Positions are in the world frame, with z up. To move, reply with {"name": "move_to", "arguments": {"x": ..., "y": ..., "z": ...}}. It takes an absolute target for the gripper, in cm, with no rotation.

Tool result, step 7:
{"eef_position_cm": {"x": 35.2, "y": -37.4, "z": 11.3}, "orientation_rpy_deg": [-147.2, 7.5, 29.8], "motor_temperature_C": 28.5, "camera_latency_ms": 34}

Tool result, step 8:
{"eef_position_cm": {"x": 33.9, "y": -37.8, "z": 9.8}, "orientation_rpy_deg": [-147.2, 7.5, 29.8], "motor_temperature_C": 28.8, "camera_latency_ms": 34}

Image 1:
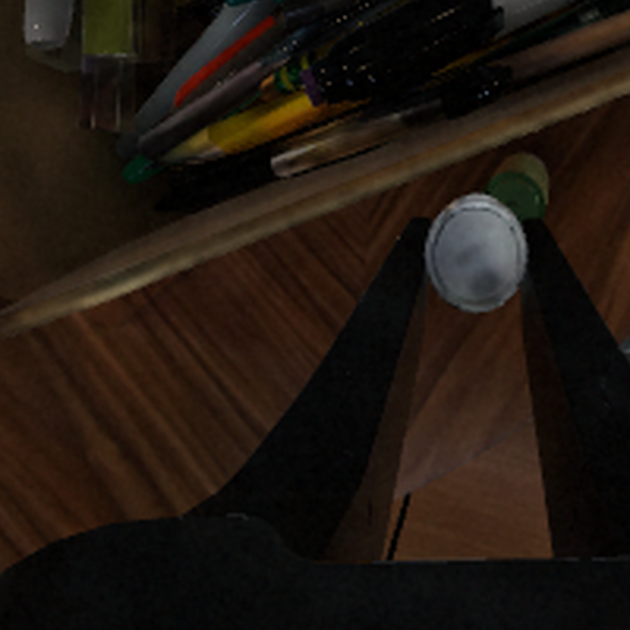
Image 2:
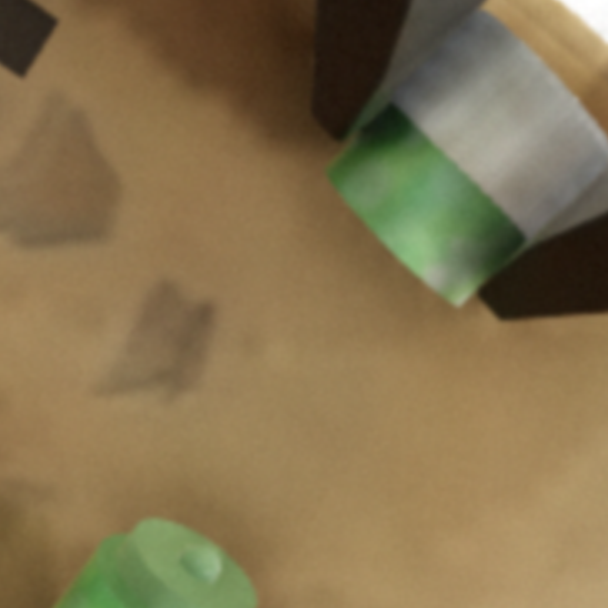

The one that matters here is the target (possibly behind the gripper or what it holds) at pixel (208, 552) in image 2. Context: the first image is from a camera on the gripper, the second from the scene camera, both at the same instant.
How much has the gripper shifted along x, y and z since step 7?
{"x": -1.3, "y": -0.4, "z": -1.5}

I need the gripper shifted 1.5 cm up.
{"name": "move_to", "arguments": {"x": 33.9, "y": -37.8, "z": 11.3}}

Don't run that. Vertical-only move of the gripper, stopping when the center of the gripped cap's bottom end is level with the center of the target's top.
{"name": "move_to", "arguments": {"x": 33.9, "y": -37.8, "z": 6.0}}
